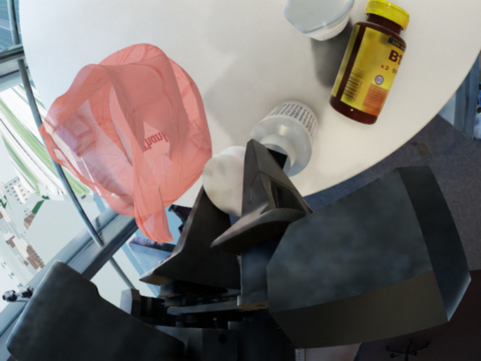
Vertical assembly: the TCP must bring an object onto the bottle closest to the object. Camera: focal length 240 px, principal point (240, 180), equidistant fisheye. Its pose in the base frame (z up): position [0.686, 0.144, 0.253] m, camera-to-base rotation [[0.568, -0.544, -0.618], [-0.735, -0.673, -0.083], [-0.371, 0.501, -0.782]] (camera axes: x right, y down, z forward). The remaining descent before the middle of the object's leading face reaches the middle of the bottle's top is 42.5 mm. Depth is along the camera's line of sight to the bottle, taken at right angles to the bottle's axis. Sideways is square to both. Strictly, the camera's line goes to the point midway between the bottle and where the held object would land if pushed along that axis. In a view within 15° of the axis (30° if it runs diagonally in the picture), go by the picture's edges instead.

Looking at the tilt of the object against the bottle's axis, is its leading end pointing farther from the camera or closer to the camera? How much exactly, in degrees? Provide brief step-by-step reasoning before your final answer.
Leading end at (241, 176)
10 mm back along its center line: (234, 184)
If it were straight, that would be at (235, 185)
The difference has a component of 0.2 px closer to the camera
At about 1.32 px/mm, that's 0.2 / 1.32 = 0.2 mm
Its back end leans asin(0.2 / 10) = 1° that way, so its leading end points farther from the camera
Answer: farther, 1°
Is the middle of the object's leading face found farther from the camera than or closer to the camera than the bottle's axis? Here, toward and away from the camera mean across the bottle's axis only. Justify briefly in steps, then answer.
Leading end at (241, 176), bottle at (270, 162)
Gap along the axis ≈ 42.5 mm
Pushed straight on, it lands at (262, 149)
Its miss has a component of 5.9 px closer to the camera
Scale that way ≈ 1.13 px/mm
Offset = 5.9 / 1.13 = 5.2 mm
Answer: closer
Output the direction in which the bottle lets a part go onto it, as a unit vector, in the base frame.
[0.00, 0.00, -1.00]
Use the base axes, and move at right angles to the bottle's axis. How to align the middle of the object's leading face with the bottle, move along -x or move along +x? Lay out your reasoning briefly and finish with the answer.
Move right ≈ 10.8 mm, along [0.19, -0.98, 0.00]
Move farther from the camera ≈ 5.2 mm, along [-0.98, -0.19, 0.00]
x: 10.8 × 0.19 + 5.2 × -0.98 = -3.0 mm
Answer: -x
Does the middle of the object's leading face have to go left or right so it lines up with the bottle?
right
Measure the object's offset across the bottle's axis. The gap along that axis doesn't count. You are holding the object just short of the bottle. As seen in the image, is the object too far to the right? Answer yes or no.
No
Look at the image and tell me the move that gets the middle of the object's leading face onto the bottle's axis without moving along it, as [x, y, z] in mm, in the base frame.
[-3.2, -11.6, 0.0]
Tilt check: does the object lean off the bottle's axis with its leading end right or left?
right
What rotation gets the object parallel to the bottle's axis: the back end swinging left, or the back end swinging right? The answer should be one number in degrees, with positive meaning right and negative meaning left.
+6
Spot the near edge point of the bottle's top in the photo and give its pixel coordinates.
(281, 147)
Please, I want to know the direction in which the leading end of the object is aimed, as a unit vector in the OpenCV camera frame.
[0.45, -0.42, 0.78]
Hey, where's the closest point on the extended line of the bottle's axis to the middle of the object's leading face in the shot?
(252, 192)
